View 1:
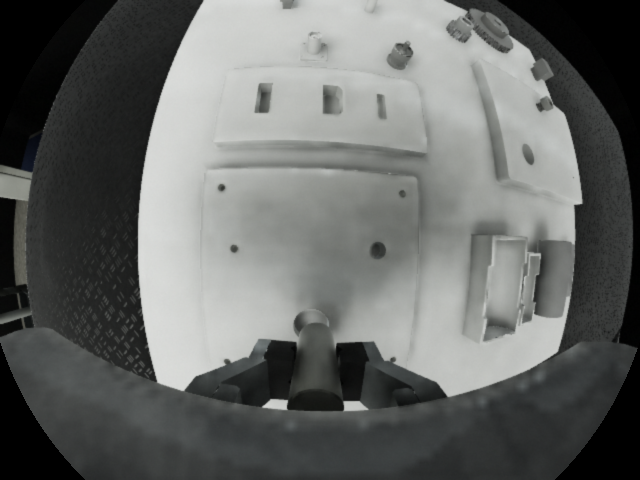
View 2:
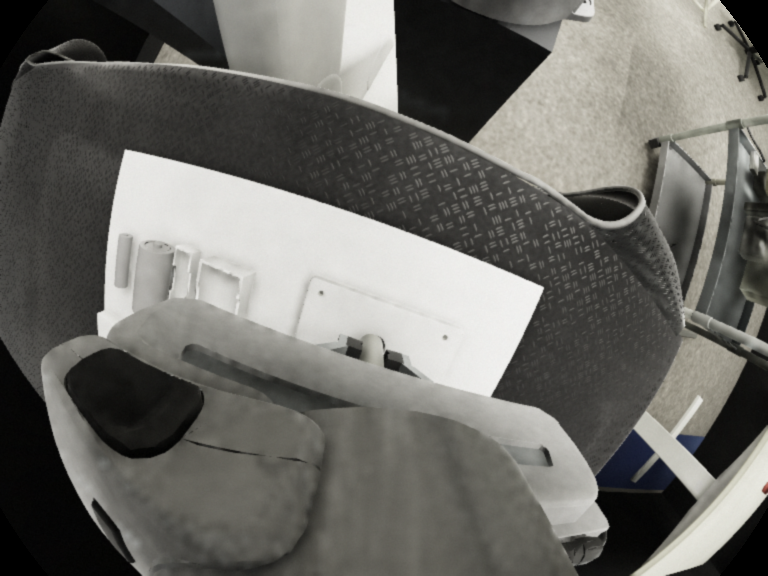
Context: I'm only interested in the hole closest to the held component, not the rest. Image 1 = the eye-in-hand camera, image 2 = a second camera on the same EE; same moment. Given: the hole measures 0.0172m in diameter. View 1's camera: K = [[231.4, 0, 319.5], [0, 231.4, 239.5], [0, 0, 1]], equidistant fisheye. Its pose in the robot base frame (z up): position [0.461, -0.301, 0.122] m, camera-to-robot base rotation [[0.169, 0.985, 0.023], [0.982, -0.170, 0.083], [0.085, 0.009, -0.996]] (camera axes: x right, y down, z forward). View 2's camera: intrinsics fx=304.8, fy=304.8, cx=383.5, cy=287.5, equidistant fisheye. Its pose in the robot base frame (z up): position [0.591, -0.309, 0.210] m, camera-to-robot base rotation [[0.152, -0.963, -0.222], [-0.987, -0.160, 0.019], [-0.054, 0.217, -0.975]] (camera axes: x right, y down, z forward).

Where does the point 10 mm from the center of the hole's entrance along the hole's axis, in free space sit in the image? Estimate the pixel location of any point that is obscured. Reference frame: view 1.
(312, 333)
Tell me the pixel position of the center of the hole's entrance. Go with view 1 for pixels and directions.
(311, 325)
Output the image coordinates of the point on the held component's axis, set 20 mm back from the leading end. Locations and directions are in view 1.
(316, 359)
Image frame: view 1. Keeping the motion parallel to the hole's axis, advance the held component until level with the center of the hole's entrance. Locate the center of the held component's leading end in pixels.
(315, 332)
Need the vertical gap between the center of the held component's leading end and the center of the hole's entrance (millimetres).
6.6
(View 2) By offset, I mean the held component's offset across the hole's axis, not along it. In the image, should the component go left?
No
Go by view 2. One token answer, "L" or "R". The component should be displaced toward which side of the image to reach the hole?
R
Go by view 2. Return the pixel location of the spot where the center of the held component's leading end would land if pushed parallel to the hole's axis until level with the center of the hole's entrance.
(371, 341)
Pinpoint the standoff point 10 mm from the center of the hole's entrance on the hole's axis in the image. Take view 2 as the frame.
(371, 352)
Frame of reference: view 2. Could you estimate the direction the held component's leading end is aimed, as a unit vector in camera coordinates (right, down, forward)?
[-0.03, -0.21, 0.98]
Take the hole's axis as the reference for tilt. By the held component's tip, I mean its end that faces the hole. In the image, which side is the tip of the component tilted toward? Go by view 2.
Left
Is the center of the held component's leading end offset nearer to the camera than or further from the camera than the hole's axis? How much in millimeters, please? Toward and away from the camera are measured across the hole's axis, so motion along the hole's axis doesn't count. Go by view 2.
3.7 mm nearer
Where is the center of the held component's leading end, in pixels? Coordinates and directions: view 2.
(370, 344)
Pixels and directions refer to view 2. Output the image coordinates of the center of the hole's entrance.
(372, 346)
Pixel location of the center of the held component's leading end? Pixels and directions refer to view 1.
(316, 337)
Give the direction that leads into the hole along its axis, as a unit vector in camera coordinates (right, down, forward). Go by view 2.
[0.05, -0.22, 0.97]
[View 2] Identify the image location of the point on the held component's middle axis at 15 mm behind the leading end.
(370, 353)
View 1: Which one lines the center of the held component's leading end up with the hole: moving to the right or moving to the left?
Left
